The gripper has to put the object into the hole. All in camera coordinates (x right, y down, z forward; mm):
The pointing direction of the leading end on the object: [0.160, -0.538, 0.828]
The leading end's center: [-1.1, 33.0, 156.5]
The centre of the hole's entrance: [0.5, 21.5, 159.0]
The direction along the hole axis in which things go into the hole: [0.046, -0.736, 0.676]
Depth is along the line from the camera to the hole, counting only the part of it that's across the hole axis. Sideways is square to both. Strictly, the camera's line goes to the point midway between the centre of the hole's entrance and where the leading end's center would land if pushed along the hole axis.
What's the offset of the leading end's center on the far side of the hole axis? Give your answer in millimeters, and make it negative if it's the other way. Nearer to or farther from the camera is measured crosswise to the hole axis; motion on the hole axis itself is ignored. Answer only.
6.0

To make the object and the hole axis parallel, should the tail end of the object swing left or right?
right

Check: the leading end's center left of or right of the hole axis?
left

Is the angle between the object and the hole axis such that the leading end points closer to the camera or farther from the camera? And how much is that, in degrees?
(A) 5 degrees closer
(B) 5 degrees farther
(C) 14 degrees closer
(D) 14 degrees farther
D
